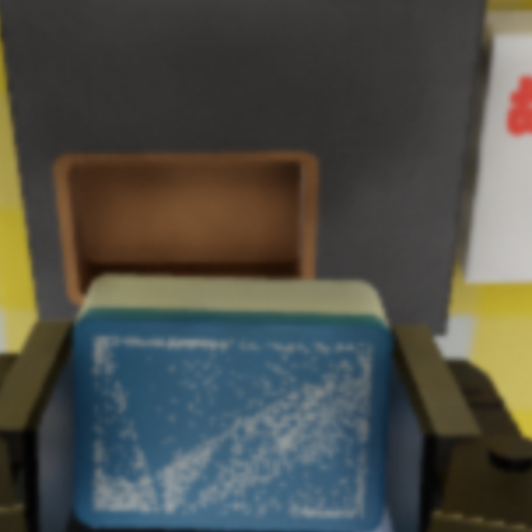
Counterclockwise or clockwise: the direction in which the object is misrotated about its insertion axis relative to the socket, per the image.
clockwise
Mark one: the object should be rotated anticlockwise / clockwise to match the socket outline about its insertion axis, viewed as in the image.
anticlockwise
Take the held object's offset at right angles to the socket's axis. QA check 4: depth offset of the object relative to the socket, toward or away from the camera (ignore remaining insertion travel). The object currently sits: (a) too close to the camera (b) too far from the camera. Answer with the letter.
a
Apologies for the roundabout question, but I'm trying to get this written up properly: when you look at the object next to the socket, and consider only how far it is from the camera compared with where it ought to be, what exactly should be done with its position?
Move it farther from the camera
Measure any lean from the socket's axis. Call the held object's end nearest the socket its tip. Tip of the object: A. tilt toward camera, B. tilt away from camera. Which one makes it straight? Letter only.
A
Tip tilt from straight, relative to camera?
19° away from the camera.
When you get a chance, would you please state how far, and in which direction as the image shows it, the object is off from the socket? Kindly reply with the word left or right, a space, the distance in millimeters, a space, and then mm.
right 7.7 mm
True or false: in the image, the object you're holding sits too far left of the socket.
False
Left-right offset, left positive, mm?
-7.7 mm
